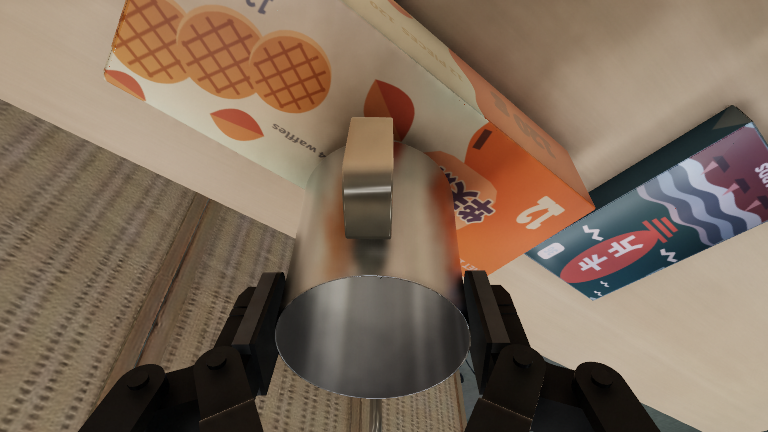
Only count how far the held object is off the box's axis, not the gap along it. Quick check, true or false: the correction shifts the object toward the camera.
True
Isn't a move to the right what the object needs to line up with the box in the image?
Yes
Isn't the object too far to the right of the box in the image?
No
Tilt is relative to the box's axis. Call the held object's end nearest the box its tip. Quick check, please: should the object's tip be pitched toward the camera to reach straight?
Yes
